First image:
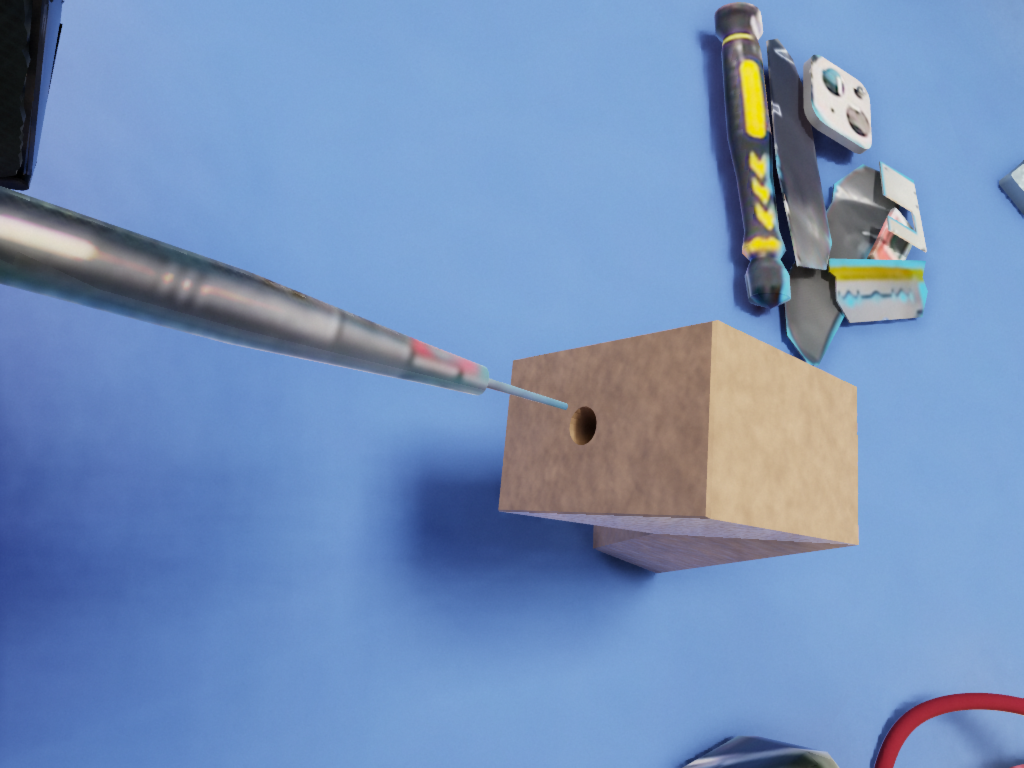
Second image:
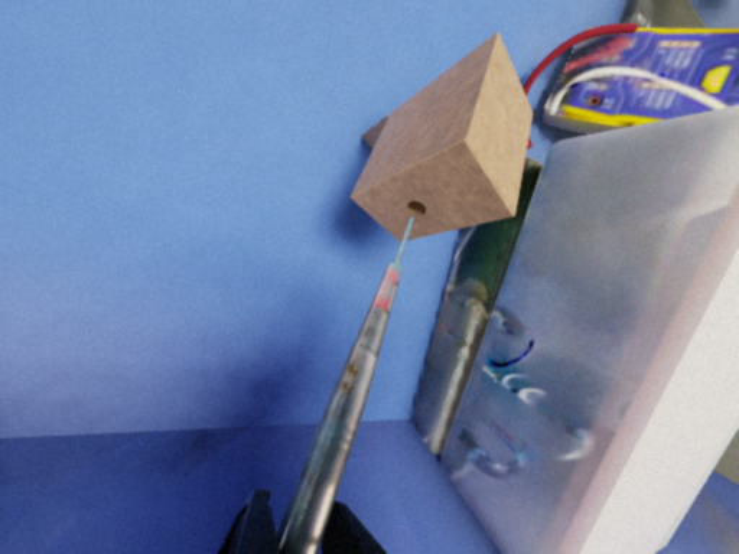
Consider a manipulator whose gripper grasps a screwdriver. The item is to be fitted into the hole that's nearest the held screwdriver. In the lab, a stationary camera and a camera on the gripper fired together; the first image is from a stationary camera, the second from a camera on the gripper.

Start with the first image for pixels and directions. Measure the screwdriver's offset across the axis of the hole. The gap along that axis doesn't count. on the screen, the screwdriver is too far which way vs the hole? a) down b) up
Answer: b
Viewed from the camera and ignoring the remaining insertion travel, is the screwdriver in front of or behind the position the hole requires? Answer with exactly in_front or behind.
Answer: in_front
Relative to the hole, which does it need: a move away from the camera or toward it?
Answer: away
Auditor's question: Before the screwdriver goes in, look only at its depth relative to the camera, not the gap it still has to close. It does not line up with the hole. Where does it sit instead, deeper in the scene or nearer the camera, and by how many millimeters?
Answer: Nearer the camera, 1.5 mm
